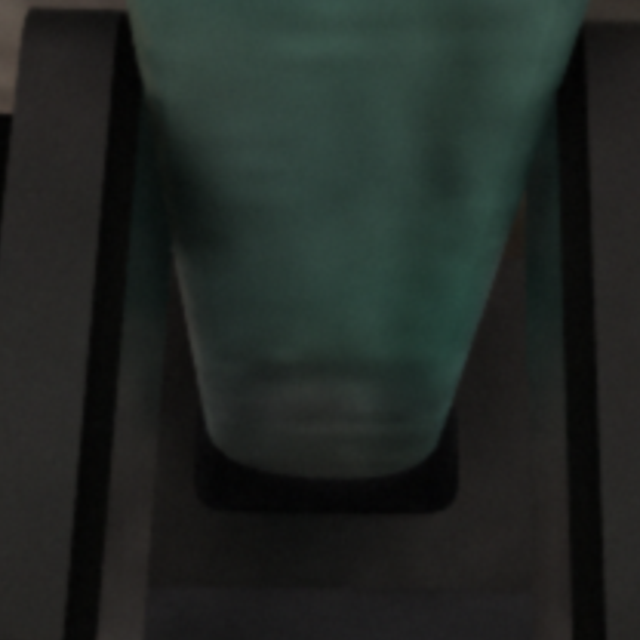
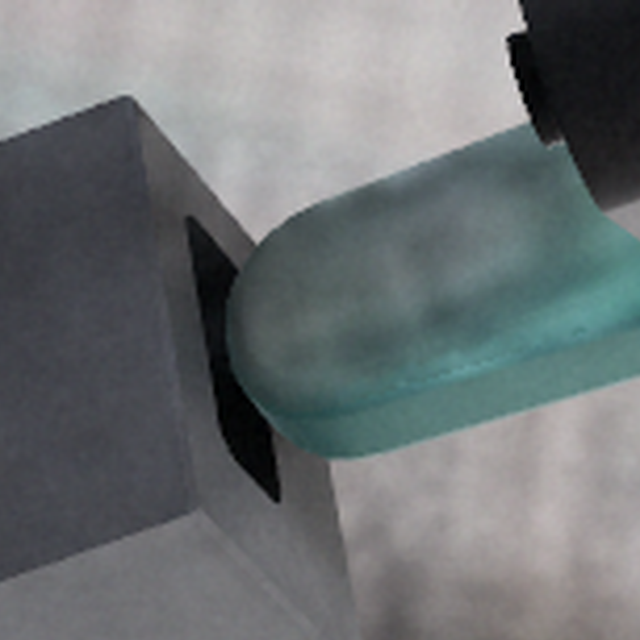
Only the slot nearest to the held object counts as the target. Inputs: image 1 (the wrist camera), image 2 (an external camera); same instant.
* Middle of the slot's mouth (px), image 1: [326, 450]
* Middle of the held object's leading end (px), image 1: [325, 429]
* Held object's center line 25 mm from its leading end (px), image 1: [333, 308]
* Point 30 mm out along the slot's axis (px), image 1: [329, 304]
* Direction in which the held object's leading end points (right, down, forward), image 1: [-0.03, 0.34, 0.94]
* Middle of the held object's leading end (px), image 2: [245, 368]
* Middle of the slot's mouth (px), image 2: [233, 358]
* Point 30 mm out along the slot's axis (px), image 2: [634, 213]
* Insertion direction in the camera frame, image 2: [-0.94, 0.32, 0.14]
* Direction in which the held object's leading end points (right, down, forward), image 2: [-0.94, 0.31, 0.14]
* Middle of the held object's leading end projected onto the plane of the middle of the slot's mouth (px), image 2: [243, 368]
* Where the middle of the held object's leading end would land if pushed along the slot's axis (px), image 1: [325, 429]
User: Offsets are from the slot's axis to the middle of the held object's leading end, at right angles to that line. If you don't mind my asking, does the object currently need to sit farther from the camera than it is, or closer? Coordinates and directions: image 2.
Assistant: closer
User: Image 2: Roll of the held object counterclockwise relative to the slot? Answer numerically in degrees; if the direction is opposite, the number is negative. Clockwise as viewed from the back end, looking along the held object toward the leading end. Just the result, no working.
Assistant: -1.2
